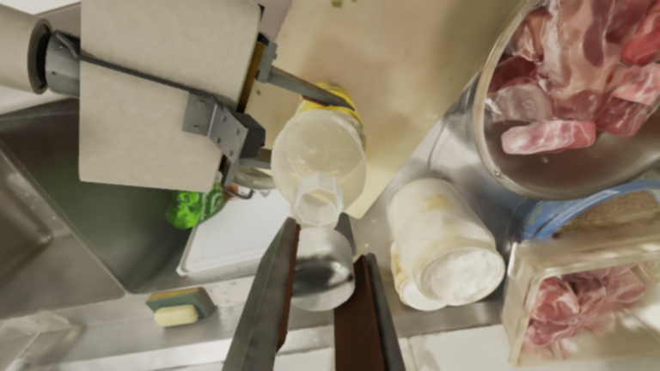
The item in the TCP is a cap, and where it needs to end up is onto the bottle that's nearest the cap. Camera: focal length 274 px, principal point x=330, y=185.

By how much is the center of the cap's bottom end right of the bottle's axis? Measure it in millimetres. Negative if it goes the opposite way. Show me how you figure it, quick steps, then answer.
Leading end at x=317, y=252, bottle at x=318, y=207
Gap along the axis ≈ 22.2 mm
Pushed straight on, it lands at x=319, y=221
Its miss has a component of 1.0 px right
Scale that way ≈ 1.97 px/mm
Offset = 1.0 / 1.97 = 0.5 mm
So: 0.5

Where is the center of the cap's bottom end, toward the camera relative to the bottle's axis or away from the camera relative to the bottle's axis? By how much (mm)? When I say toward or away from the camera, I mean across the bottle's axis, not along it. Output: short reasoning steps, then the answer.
Leading end at x=317, y=252, bottle at x=318, y=207
Gap along the axis ≈ 22.2 mm
Pushed straight on, it lands at x=319, y=221
Its miss has a component of 14.3 px away from the camera
Scale that way ≈ 1.59 px/mm
Offset = 14.3 / 1.59 = 9.0 mm
So: 9.0 mm away
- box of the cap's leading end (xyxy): [284, 226, 351, 275]
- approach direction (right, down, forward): [-0.01, -0.50, 0.86]
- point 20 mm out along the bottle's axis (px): x=317, y=233
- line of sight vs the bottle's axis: 35°
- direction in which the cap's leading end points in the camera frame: [-0.01, -0.51, 0.86]
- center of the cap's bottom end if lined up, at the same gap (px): x=317, y=237
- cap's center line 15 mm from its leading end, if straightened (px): x=316, y=279
